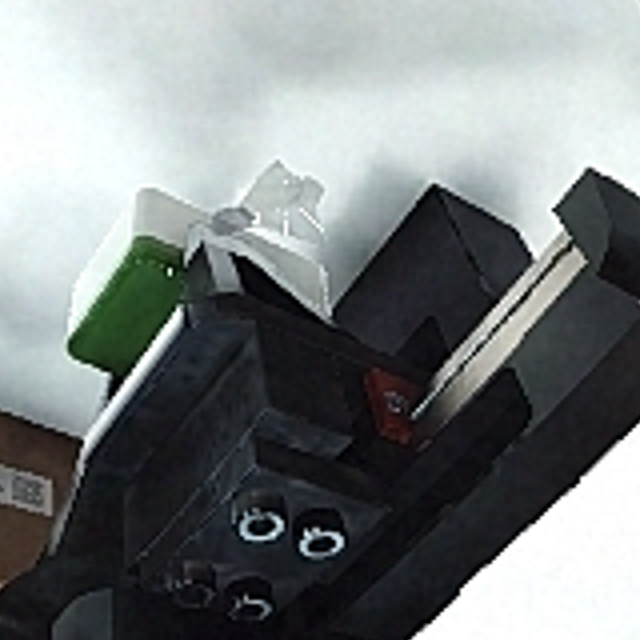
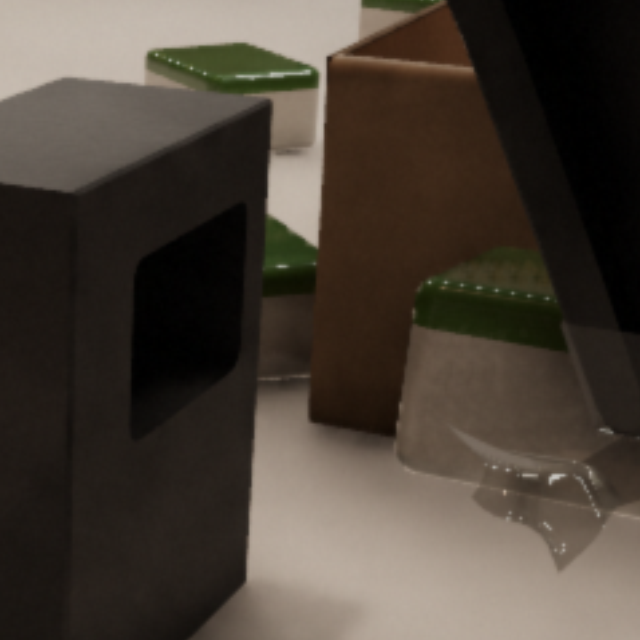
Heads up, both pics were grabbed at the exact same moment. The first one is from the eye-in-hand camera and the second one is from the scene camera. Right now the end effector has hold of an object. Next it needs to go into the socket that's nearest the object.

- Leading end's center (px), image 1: (289, 347)
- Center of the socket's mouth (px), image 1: (399, 394)
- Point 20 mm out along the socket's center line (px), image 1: (328, 365)
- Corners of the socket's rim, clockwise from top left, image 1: (432, 310), (459, 377), (365, 477), (347, 408)
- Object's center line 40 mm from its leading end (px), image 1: (118, 276)
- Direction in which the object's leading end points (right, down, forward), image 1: [0.85, 0.39, 0.35]
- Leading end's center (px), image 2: (439, 350)
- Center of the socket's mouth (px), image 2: (190, 318)
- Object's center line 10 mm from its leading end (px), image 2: (526, 366)
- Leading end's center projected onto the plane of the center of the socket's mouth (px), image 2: (186, 309)
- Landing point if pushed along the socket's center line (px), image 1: (404, 394)
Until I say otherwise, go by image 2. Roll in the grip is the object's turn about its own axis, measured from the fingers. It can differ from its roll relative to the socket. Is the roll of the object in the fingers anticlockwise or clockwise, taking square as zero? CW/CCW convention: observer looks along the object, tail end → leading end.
Clockwise
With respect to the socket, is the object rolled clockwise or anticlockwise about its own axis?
Clockwise
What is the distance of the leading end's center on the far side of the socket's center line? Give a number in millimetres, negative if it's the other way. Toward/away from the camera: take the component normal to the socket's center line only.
-1.8
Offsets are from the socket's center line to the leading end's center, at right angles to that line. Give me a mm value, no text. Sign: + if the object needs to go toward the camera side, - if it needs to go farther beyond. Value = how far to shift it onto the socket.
-1.8
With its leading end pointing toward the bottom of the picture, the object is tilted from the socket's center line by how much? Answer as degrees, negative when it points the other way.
-1
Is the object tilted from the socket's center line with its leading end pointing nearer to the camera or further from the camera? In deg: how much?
Nearer, 1°
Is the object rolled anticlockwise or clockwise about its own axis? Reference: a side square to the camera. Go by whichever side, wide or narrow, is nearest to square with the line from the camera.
Anticlockwise
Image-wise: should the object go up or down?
Down
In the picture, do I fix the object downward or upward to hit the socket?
Fix it downward in the picture.
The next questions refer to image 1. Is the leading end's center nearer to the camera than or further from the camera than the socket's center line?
Nearer
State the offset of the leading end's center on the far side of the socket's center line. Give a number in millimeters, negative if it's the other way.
-2.0
